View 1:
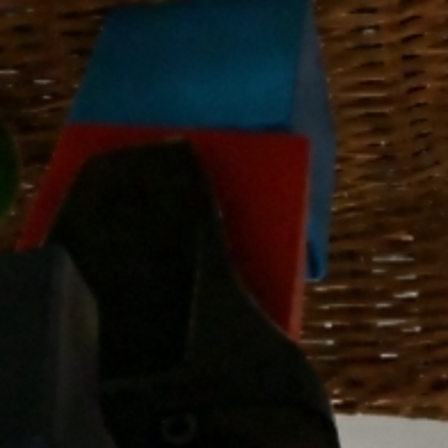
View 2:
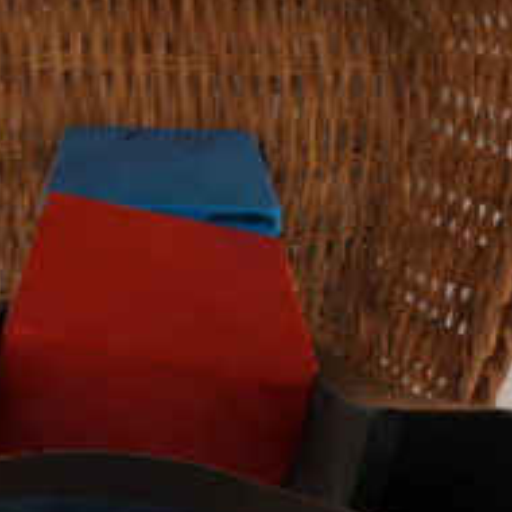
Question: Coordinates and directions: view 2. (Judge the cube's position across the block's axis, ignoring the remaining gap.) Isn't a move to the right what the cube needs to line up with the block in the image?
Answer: Yes

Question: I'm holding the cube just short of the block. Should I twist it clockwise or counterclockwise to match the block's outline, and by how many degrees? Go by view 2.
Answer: Counterclockwise, 11 degrees.

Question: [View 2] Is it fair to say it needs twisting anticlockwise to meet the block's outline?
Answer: Yes
